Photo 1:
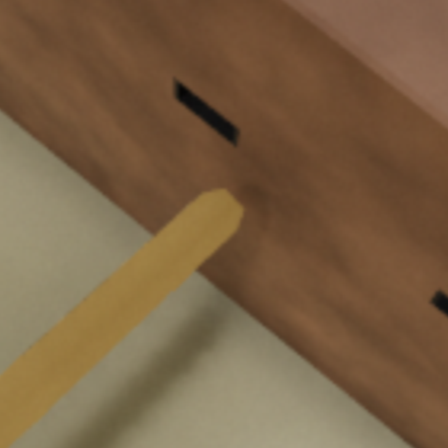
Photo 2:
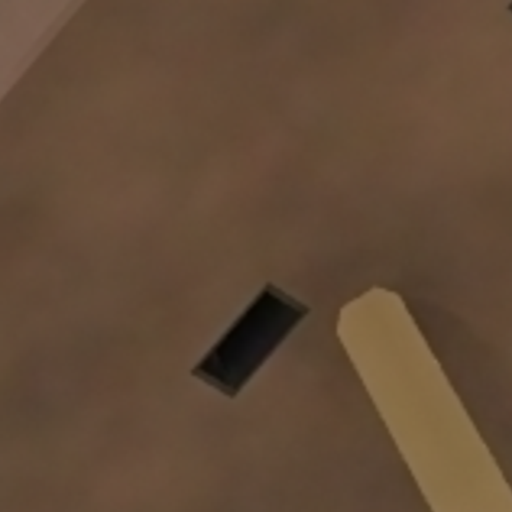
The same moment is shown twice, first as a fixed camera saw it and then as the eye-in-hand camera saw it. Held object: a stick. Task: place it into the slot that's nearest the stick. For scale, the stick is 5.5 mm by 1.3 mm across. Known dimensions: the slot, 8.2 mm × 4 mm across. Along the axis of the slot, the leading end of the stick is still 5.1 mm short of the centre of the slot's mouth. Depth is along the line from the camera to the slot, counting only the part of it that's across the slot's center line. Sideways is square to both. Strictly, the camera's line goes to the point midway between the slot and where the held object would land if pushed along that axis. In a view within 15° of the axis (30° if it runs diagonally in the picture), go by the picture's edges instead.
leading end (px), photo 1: (232, 199)
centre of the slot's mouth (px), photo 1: (206, 113)
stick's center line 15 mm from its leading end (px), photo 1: (125, 298)
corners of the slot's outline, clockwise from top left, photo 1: (178, 82), (234, 127), (232, 143), (178, 99)
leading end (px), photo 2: (362, 302)
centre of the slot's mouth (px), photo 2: (250, 340)
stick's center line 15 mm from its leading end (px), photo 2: (424, 415)
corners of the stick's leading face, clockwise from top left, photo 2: (332, 313), (384, 281), (391, 292), (339, 324)
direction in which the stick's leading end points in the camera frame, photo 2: [-0.32, -0.44, 0.84]
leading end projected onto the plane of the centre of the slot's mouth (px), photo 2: (342, 269)
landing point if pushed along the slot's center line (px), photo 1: (264, 168)

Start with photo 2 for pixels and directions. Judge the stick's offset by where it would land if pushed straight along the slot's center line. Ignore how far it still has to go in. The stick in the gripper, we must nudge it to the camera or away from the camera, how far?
Away from the camera, 1.7 mm.

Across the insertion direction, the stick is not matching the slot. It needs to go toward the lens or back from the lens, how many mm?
Back from the lens, 1.7 mm.

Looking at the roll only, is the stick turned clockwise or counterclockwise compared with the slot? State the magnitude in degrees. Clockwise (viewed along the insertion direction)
19.8 degrees clockwise

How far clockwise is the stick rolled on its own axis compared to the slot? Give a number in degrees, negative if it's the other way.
19.8

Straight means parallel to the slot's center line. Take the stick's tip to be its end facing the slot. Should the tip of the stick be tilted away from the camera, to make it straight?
Yes

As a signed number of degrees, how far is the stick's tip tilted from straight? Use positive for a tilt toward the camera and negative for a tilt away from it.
+1.9°

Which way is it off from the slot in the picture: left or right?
Right

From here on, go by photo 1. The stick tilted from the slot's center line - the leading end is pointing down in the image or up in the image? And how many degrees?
1.0 degrees down
